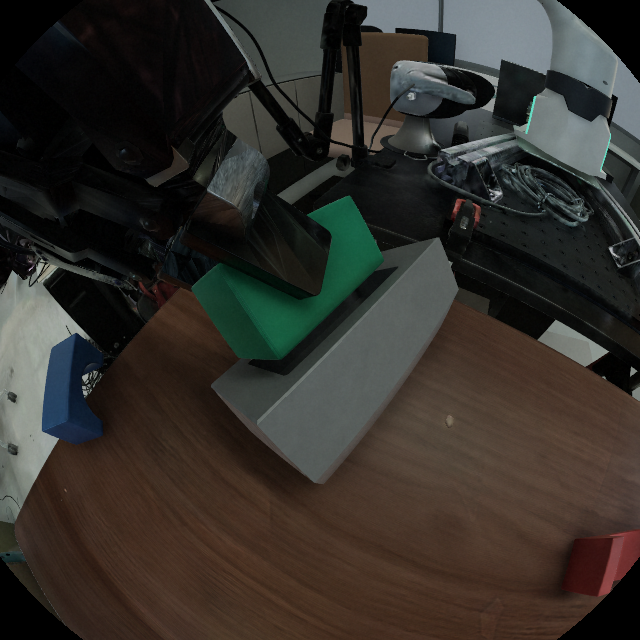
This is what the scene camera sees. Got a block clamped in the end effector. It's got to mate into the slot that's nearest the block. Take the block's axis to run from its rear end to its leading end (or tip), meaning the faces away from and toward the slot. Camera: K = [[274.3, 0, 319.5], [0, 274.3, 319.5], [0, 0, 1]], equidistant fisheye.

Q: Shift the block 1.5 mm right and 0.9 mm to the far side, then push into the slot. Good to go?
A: Not yet. Roll the block 6 deg clockwise, as seen from its rear end. Then make that move, and slide it straight in.
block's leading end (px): [317, 306]
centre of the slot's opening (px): [326, 313]
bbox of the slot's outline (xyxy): [247, 265, 399, 376]
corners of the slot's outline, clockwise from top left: [247, 363], [349, 276], [399, 265], [286, 376]
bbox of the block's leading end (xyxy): [238, 260, 386, 362]
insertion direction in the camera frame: [0.49, 0.81, 0.33]
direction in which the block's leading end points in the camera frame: [0.48, 0.82, 0.31]
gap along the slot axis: 4.2 mm
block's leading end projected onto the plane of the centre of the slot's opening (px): [322, 315]
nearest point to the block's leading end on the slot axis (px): [320, 303]
